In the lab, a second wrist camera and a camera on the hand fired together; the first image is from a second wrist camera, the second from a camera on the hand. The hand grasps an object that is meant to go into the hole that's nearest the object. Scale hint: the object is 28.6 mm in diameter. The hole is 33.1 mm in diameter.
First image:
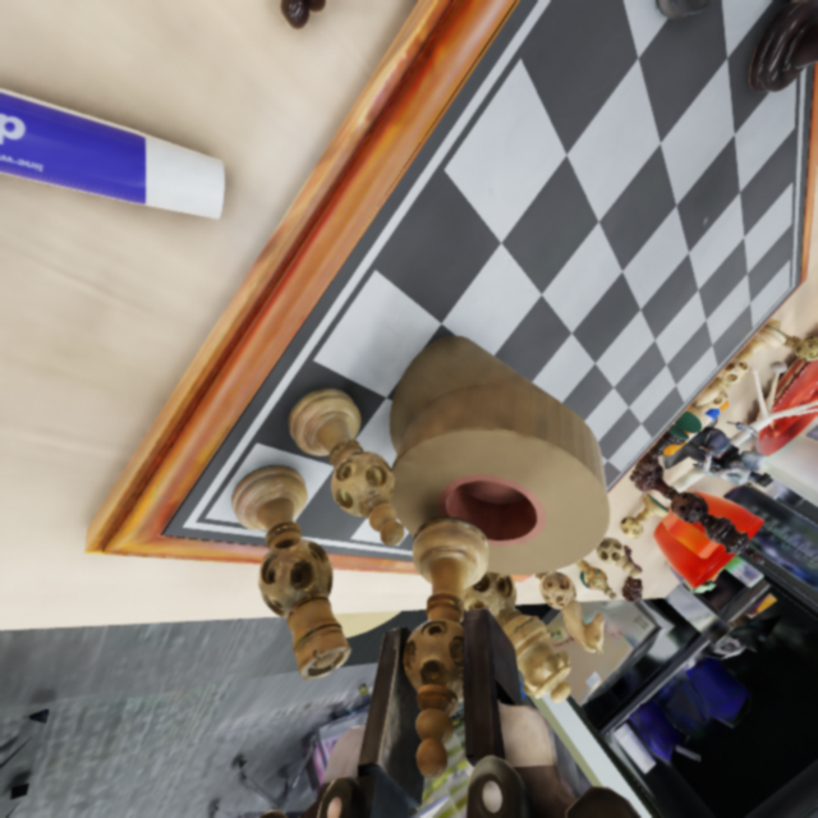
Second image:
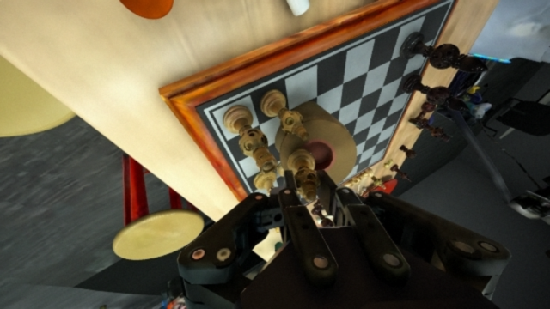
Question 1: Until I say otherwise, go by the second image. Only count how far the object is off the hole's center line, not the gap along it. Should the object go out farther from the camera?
No

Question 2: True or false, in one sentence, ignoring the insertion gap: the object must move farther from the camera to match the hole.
False, it must not move farther from the camera.

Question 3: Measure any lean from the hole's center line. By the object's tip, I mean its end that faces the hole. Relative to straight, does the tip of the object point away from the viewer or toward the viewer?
away

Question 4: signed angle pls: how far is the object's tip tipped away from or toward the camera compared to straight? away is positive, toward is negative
+3°

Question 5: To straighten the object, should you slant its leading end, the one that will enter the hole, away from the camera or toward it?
toward

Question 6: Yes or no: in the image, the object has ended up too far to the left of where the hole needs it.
Yes

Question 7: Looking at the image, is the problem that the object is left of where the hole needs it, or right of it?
It's left of it.

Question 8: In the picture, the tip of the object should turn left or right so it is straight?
right

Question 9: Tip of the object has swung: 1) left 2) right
1
